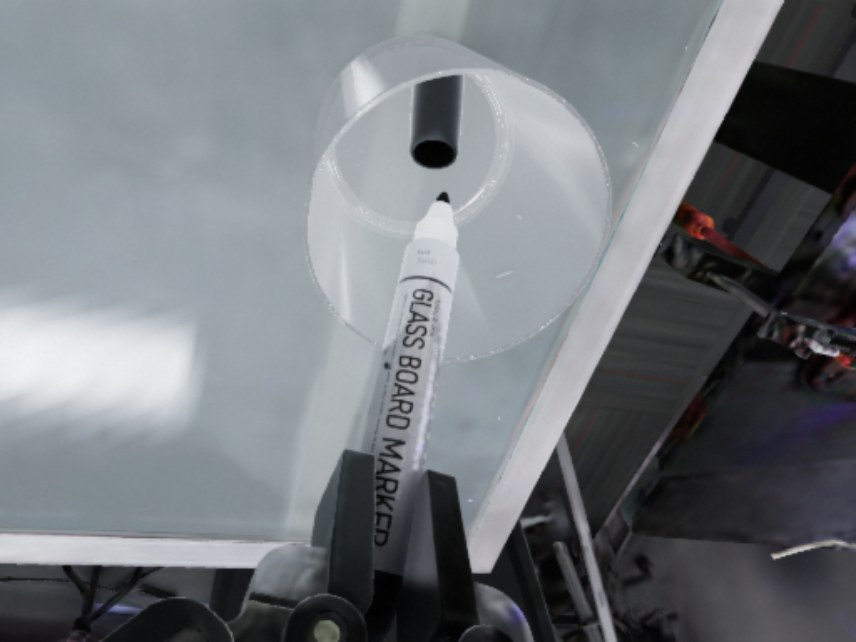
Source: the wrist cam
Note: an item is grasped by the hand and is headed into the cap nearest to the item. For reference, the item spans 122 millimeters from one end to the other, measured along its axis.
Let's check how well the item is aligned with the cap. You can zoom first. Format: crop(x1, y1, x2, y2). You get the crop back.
crop(360, 60, 560, 260)
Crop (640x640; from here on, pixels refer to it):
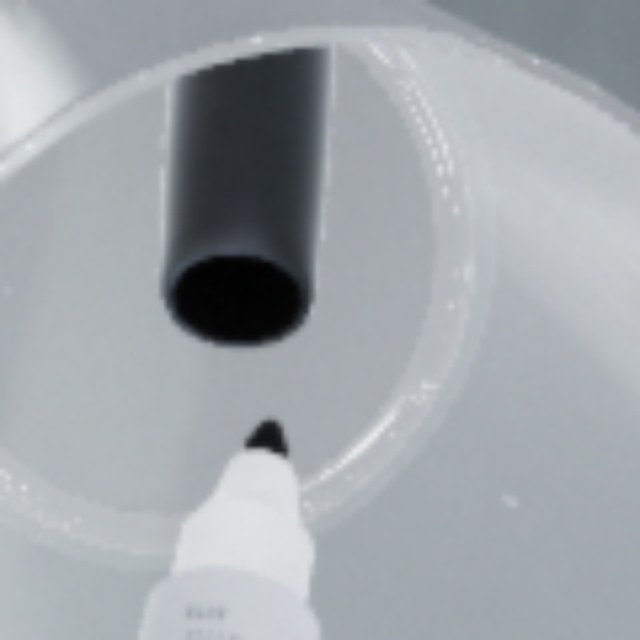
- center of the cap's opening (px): [237, 299]
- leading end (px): [271, 423]
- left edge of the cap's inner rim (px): [171, 296]
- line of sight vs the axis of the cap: 50°
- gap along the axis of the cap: 16.7 mm
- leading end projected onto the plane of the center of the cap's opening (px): [278, 286]
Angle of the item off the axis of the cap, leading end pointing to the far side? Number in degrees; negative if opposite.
6
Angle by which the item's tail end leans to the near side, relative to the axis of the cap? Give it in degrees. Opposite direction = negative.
6
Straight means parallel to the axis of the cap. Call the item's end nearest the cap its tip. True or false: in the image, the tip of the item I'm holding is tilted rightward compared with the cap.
True
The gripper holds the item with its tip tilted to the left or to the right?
The tip is tilted to the right.
